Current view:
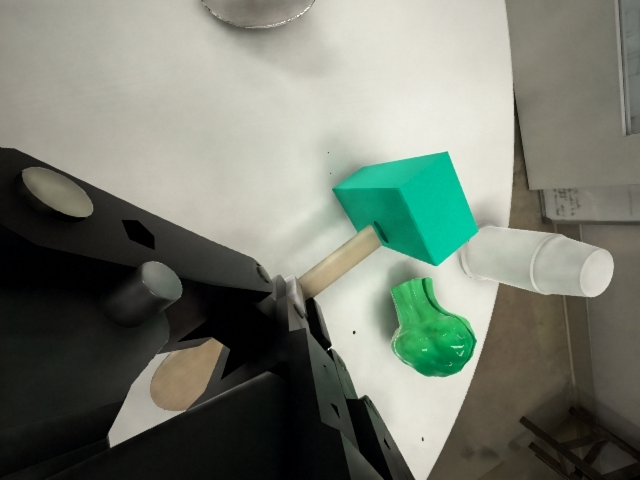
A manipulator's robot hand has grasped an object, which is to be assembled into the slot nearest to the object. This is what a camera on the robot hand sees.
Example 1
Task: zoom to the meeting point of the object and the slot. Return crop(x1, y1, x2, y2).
crop(300, 190, 410, 300)
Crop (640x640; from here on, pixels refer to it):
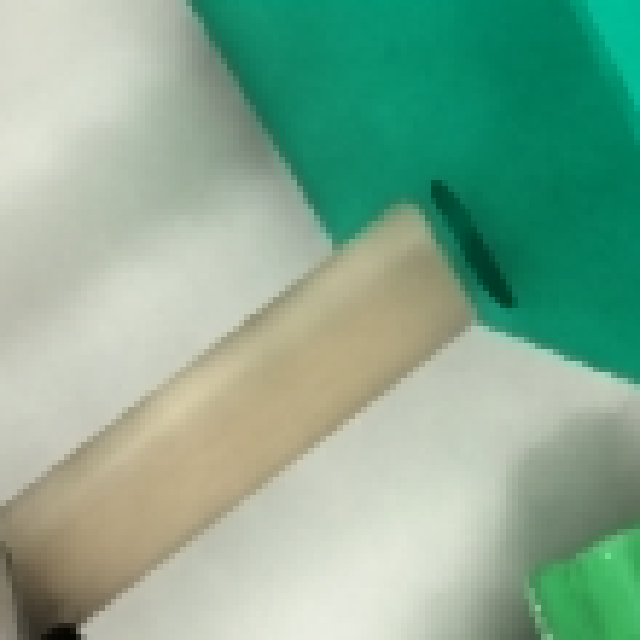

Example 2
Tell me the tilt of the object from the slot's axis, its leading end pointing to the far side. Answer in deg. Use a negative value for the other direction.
0

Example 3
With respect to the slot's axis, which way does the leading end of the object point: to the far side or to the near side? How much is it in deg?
0°

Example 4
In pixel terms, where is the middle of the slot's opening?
[472, 246]

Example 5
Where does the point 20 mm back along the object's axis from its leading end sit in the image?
[275, 390]

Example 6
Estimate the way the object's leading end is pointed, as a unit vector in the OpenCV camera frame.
[0.79, -0.59, 0.15]

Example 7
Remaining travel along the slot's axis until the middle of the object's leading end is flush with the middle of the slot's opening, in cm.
0.3 cm

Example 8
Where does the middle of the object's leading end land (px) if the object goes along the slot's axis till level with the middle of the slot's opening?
[466, 241]

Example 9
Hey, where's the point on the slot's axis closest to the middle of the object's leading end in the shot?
[450, 263]
